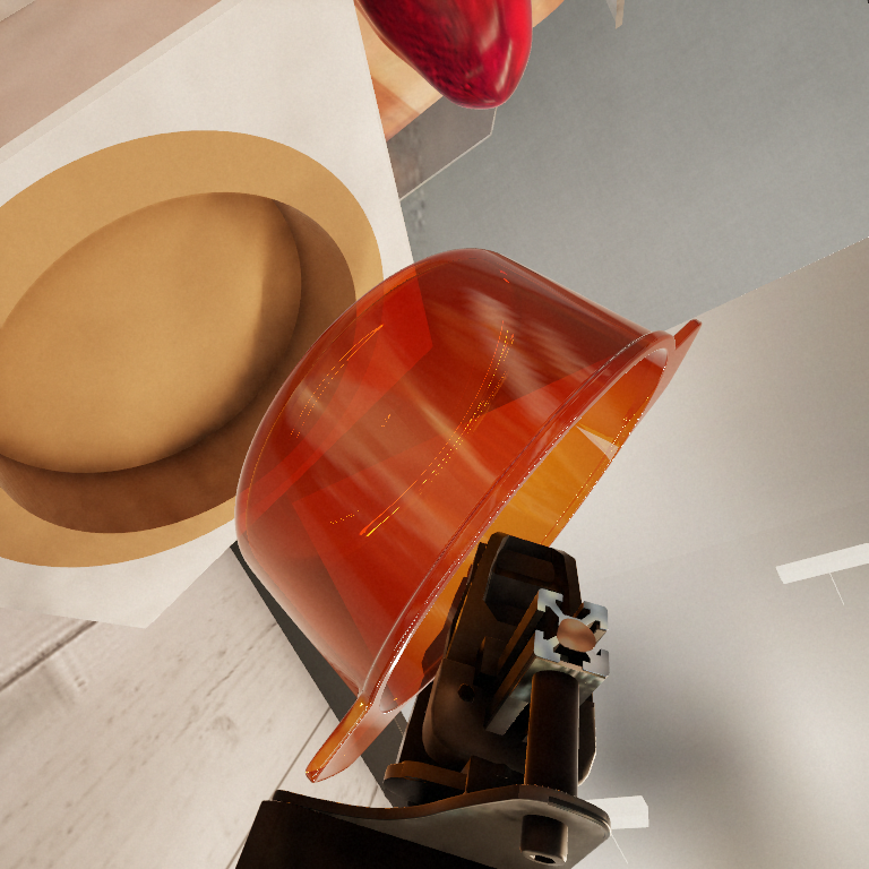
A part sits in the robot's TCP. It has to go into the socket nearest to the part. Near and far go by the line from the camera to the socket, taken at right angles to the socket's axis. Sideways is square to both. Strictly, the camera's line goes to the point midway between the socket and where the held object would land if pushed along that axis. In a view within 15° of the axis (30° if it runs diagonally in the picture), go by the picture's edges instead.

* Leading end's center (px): [390, 420]
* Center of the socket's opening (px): [214, 385]
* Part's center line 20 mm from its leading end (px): [462, 477]
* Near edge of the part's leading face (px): [316, 327]
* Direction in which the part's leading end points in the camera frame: [-0.73, -0.57, 0.37]
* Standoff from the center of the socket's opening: 33.2 mm
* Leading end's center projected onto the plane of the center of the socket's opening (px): [292, 340]
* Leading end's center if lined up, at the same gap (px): [312, 478]
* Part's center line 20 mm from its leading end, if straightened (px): [461, 477]
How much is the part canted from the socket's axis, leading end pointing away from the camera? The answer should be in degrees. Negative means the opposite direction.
-0.4
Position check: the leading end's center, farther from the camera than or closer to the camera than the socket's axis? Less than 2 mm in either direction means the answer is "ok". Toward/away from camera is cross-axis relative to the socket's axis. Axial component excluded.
Farther
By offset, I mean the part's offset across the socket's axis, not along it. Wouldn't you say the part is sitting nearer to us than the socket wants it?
No
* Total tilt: 0.6 degrees
